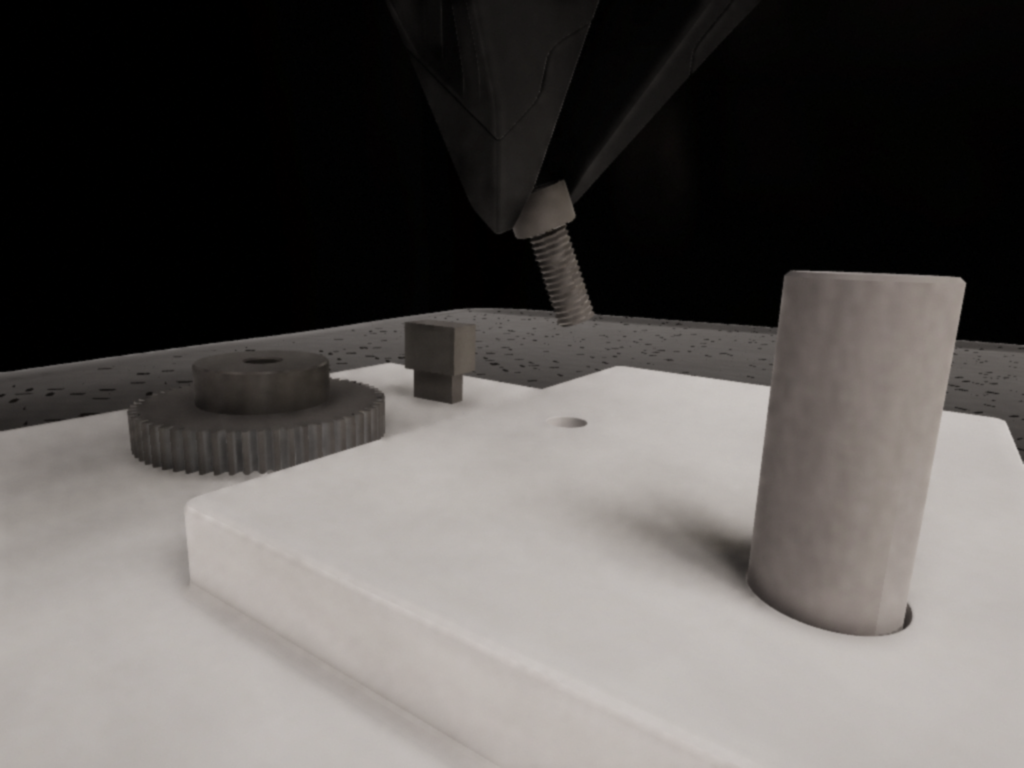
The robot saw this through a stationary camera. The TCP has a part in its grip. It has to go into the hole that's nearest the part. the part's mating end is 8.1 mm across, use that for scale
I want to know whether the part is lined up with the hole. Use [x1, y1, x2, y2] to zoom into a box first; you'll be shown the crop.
[430, 140, 740, 450]
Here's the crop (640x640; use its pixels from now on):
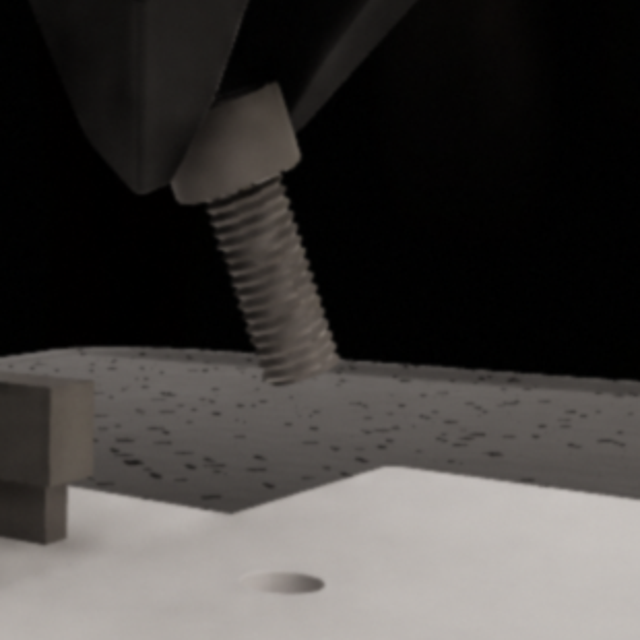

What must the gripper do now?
Swing the part's tail end 20° right and 10° away from the camera, pivoting on its bottom. Shift the part 0.9 mm left and 1.3 mm away from the camera. Then guide it straight in.

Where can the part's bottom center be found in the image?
[301, 370]

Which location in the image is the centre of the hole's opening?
[282, 581]

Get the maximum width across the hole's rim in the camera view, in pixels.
83 px

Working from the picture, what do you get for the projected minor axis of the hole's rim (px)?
22 px

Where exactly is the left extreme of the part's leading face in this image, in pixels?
[263, 382]

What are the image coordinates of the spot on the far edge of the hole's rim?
[282, 570]

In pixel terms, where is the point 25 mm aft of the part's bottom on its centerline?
[224, 134]

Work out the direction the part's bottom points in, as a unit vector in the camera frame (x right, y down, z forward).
[0.34, 0.88, 0.33]

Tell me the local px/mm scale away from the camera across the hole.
2.5

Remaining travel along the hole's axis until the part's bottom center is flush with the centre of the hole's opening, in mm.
23.1 mm

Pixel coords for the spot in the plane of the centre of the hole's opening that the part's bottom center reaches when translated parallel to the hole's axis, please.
[290, 584]

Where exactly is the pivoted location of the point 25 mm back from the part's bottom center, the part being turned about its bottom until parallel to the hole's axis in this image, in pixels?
[315, 119]
